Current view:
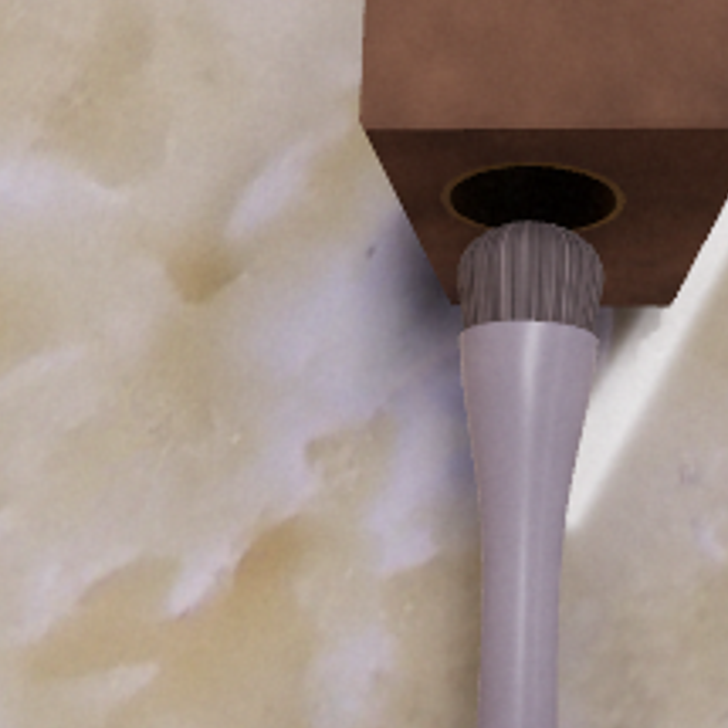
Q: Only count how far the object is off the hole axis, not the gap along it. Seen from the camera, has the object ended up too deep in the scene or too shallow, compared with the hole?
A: Too deep

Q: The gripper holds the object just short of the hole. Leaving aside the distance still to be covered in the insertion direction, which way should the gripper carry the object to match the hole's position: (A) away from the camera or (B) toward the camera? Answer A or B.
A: B
